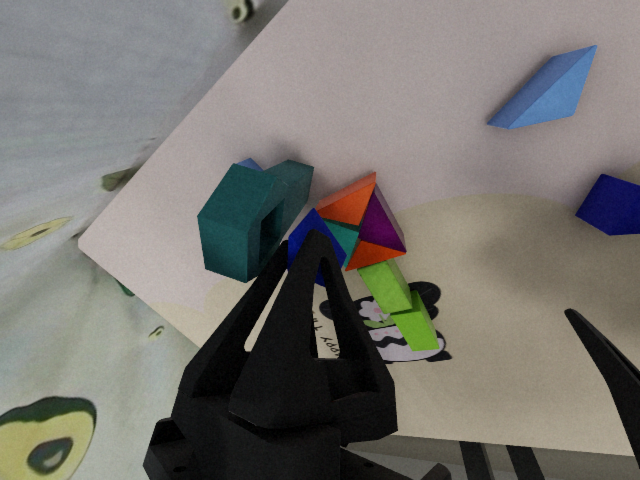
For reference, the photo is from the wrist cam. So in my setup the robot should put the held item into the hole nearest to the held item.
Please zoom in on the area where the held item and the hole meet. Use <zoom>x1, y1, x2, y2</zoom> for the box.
<zoom>230, 160, 360, 290</zoom>
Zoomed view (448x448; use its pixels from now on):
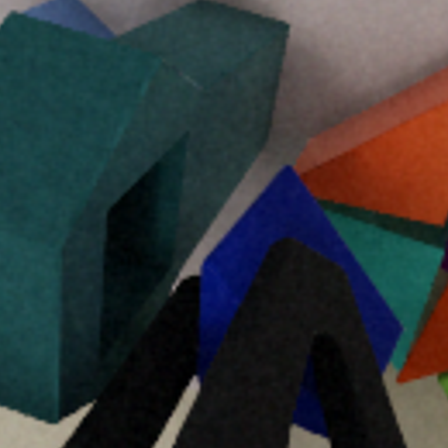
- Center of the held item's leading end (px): (240, 272)
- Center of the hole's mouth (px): (145, 243)
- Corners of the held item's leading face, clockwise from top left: (284, 161), (270, 280), (195, 385), (199, 260)
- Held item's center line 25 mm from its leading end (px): (383, 328)
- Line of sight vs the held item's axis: 72.9°
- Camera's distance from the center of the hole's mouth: 12.1 cm
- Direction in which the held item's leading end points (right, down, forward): [-0.91, -0.35, 0.21]
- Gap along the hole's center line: 16 mm
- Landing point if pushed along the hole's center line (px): (149, 243)

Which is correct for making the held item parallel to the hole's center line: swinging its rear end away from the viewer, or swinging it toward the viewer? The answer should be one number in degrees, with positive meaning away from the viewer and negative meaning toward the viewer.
7.4

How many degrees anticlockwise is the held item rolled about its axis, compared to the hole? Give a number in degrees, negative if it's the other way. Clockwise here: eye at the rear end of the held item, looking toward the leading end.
8.0

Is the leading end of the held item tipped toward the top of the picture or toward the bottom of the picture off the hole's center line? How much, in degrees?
Up, 3.4°

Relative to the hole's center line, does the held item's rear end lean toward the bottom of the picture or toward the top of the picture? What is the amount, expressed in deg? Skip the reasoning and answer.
Down, 3.4°

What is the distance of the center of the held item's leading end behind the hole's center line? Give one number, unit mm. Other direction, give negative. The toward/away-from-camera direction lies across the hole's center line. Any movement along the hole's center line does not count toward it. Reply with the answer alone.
2
